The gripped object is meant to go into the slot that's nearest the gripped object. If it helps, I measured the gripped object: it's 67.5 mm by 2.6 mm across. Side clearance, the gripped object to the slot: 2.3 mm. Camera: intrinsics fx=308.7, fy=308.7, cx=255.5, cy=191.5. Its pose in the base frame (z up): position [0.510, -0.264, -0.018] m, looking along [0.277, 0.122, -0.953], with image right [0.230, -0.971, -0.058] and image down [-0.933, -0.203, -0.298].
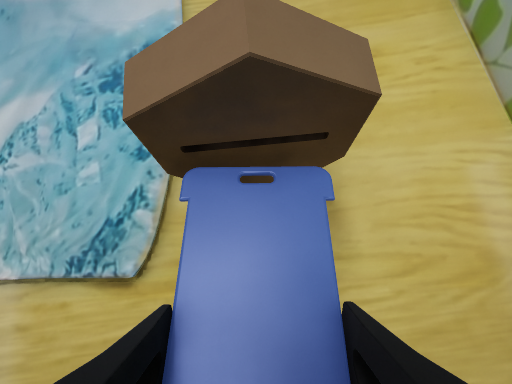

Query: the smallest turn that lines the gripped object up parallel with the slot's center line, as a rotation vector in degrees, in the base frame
[5, -14, 5]
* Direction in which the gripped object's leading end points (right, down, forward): [0.00, -0.84, 0.54]
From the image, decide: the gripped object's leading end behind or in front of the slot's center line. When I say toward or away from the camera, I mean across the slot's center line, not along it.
In front
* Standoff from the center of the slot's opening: 14 mm
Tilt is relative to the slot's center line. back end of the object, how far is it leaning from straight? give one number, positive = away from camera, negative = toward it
-15°
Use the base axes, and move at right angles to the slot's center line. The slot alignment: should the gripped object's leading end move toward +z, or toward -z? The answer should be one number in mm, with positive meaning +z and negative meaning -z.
-3
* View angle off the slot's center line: 63°
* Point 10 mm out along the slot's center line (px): (256, 161)
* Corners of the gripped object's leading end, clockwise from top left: (193, 166), (320, 165), (319, 168), (194, 169)
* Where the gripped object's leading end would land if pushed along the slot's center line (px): (253, 139)
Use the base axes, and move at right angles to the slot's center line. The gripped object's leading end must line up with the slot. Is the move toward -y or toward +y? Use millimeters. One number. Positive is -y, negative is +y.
0
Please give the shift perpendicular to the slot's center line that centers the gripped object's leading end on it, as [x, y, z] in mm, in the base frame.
[0.1, -0.2, -2.9]
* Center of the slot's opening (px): (254, 142)
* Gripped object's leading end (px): (256, 167)
